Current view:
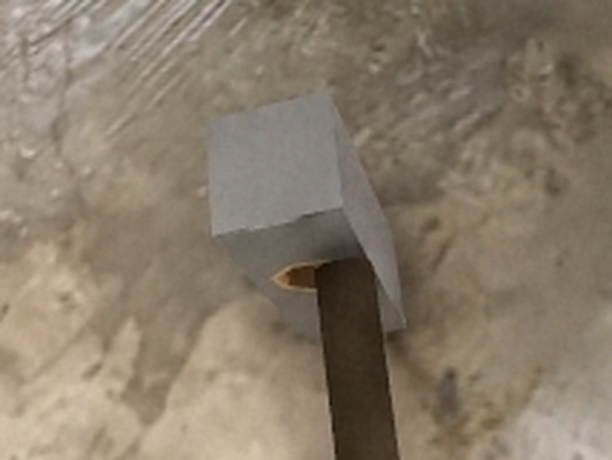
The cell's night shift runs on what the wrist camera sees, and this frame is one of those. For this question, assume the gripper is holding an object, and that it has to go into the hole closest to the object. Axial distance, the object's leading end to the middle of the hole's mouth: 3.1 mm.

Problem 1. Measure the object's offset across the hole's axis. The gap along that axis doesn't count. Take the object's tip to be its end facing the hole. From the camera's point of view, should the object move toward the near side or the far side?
Toward the far side.
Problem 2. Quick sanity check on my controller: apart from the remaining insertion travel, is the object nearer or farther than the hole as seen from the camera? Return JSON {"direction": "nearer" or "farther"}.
{"direction": "nearer"}
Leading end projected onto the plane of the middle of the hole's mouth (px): x=342, y=254
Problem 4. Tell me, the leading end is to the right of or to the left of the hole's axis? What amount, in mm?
5.9 mm right
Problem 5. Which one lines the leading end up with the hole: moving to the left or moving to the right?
Left
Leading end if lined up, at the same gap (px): x=316, y=290
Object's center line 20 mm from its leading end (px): x=356, y=364
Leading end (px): x=344, y=268
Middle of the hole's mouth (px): x=315, y=276
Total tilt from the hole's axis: 0°
